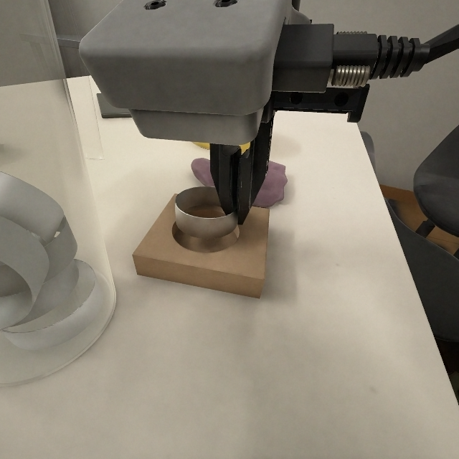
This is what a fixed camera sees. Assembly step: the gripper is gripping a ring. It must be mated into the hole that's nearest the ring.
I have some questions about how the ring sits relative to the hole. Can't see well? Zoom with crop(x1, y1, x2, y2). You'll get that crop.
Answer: crop(140, 170, 250, 280)
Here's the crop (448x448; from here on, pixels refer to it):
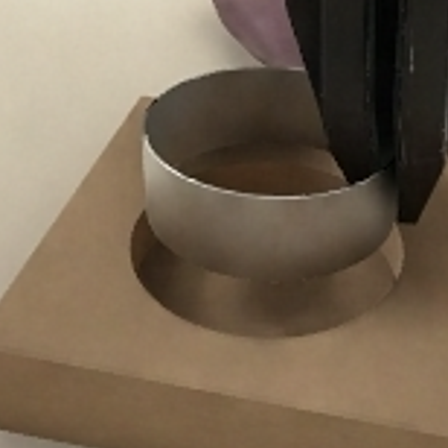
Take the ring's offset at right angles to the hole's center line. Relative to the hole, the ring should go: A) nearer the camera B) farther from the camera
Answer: A
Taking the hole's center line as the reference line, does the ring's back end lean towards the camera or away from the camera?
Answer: away
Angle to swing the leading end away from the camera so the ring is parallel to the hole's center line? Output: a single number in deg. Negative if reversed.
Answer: +3
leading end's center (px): [272, 204]
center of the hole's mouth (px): [268, 241]
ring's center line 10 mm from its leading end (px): [274, 159]
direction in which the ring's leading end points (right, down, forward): [-0.08, 0.80, 0.59]
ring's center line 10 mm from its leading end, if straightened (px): [273, 161]
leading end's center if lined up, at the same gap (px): [268, 234]
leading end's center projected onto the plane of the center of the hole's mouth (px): [272, 210]
